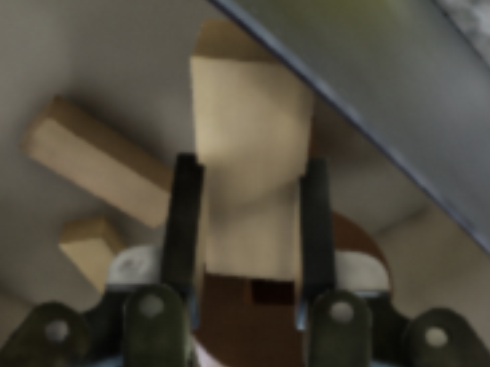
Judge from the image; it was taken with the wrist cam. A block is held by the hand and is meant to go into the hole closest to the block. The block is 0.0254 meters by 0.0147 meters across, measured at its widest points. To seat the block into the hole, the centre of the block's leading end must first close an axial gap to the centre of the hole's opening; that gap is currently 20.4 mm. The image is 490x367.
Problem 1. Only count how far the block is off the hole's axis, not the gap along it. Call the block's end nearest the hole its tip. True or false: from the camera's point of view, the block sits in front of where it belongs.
True

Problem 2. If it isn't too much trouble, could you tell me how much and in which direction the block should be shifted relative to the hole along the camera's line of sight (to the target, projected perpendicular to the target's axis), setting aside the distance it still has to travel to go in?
2.9 mm away from the camera

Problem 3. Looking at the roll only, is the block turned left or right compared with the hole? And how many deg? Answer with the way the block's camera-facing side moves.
Left, 1.6 degrees

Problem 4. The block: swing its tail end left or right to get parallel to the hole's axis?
Left

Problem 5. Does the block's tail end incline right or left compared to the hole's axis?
Right

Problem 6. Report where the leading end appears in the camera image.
[252, 257]

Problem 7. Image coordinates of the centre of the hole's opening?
[286, 283]

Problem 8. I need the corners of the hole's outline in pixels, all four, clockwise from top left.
[247, 261], [328, 264], [327, 306], [243, 303]

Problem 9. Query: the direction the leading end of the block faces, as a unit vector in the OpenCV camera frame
[-0.09, 0.58, 0.81]

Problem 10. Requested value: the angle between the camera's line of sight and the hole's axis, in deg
32.0 degrees

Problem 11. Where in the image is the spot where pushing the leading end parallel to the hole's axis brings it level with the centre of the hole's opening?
[256, 293]
